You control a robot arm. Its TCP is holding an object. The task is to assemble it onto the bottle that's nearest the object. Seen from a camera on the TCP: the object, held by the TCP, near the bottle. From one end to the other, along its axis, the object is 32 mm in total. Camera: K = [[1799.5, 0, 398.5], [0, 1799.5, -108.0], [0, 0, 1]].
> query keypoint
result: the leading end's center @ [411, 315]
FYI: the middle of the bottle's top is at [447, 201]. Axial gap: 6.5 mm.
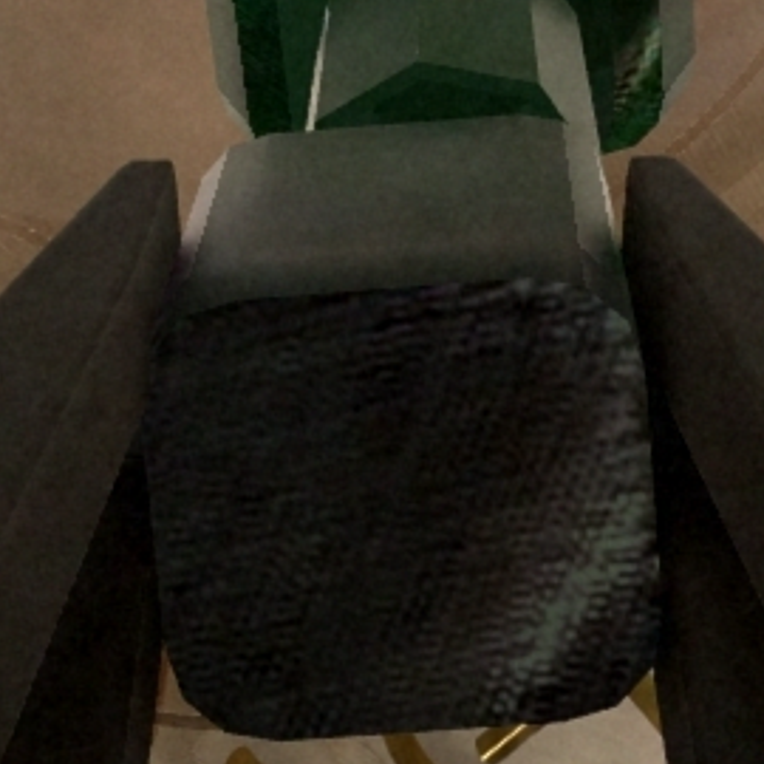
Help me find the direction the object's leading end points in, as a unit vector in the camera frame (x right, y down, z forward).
[0.02, -0.11, 0.99]
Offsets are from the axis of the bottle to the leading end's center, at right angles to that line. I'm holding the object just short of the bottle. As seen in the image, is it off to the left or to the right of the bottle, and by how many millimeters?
To the left, 2.7 mm
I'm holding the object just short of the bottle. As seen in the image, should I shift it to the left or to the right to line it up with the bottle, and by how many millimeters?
To the right, 2.7 mm
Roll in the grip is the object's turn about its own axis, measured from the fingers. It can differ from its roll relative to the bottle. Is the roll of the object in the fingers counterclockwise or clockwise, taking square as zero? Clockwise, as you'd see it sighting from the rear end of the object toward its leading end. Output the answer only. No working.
Counterclockwise
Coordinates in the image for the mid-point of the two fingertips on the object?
[401, 232]
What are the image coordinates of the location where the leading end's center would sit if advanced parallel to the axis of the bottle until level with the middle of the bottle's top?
[412, 267]
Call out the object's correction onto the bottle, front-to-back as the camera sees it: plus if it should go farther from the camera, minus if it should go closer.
-5.8 mm
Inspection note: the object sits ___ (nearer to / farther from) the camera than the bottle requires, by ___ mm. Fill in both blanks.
Farther from, 5.8 mm
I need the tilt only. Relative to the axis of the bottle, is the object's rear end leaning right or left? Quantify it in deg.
0°
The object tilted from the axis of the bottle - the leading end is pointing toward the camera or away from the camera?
Away
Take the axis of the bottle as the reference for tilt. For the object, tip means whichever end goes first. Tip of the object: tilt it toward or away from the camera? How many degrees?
Toward, 14°
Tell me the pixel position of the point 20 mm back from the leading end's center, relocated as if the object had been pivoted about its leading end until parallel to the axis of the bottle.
[407, 495]
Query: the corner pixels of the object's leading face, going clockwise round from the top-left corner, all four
[188, 140], [601, 107], [630, 487], [226, 516]
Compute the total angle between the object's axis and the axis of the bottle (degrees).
14°
